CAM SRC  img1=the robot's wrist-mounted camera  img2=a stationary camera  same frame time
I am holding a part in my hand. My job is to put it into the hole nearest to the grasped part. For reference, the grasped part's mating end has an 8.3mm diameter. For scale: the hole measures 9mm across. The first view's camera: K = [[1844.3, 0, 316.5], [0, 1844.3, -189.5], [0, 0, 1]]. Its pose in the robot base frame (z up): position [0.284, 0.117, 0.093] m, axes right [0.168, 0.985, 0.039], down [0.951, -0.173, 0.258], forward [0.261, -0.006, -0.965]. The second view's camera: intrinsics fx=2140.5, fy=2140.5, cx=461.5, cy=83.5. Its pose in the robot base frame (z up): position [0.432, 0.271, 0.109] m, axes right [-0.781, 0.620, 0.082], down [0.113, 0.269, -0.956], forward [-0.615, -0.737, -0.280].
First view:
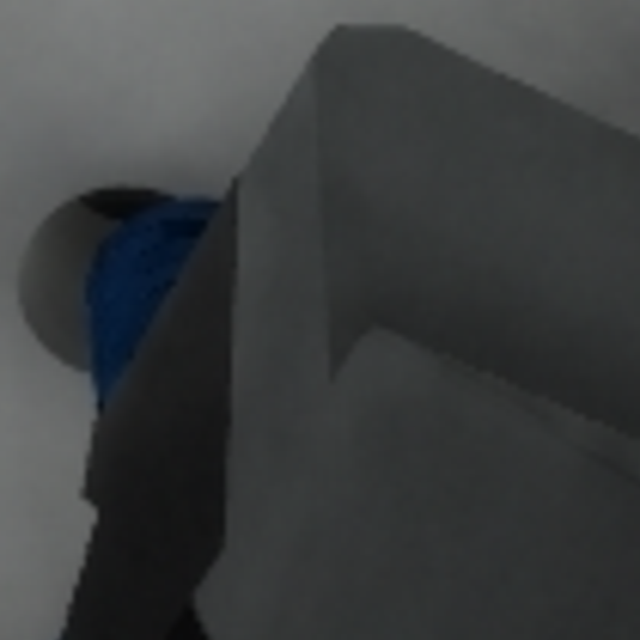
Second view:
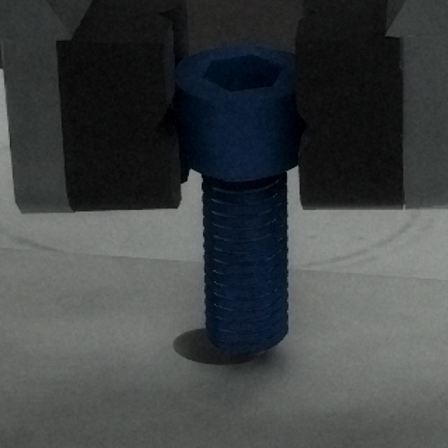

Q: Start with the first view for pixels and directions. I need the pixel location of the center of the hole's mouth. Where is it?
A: [125, 286]

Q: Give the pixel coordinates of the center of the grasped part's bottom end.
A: [185, 276]

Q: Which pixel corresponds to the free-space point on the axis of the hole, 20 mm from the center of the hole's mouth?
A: [87, 601]

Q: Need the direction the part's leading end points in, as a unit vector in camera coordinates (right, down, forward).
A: [-0.16, -0.38, 0.91]

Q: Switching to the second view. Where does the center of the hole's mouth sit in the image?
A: [219, 344]

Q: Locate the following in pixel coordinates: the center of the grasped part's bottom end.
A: [246, 330]

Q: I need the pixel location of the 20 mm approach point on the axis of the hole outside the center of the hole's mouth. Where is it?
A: [229, 155]

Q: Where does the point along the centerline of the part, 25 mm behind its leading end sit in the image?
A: [241, 105]

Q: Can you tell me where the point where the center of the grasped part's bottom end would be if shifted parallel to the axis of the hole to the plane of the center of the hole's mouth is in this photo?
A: [245, 353]

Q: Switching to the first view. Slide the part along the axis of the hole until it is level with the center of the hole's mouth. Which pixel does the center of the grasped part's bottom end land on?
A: [187, 248]

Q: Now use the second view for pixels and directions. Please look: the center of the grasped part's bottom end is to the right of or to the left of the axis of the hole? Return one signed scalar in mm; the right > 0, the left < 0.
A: 3

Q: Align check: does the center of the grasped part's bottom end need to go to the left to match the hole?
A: Yes

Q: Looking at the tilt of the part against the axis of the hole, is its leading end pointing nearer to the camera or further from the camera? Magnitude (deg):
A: Further, 9 deg

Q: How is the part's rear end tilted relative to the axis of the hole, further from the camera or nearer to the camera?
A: Nearer

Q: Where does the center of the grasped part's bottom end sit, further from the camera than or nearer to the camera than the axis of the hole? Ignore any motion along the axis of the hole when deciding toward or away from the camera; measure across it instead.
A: Nearer

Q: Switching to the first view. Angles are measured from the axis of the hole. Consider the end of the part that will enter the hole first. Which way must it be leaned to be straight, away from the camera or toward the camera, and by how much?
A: Away from the camera, 7°
